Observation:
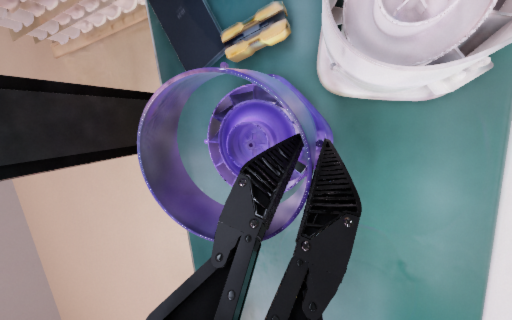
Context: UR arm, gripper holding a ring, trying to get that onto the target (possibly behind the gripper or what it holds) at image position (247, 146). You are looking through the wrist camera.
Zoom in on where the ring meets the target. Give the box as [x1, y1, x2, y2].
[130, 30, 350, 250]
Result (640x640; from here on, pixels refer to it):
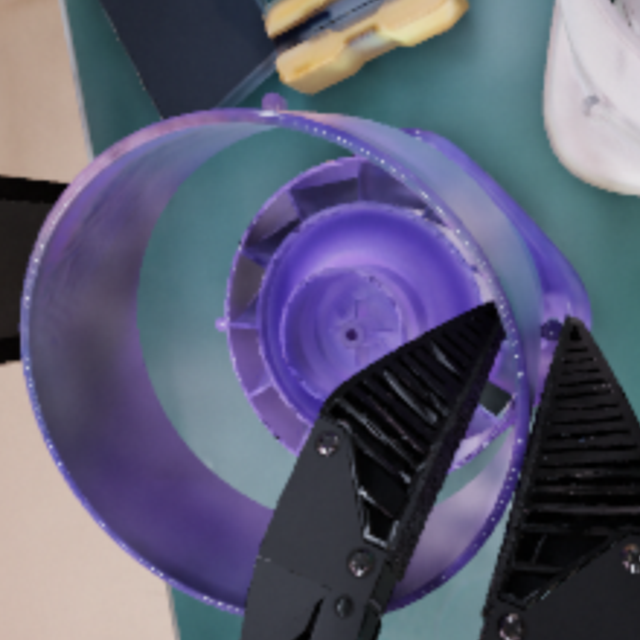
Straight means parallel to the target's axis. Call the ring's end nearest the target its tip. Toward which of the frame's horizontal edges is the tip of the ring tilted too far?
Toward the top edge
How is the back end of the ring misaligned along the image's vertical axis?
Tilted down
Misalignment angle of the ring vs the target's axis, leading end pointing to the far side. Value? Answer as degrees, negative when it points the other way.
7
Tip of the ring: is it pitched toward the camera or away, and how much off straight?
Away, 7°
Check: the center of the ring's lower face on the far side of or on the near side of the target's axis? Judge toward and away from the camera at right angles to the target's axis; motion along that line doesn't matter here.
Near side
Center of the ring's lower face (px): (319, 346)
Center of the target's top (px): (340, 339)
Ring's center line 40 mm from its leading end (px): (266, 391)
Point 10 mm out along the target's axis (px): (327, 343)
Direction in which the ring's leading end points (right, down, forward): [0.23, -0.31, 0.92]
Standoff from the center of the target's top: 29.4 mm
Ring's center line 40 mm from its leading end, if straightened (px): (240, 374)
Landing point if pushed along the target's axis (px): (359, 332)
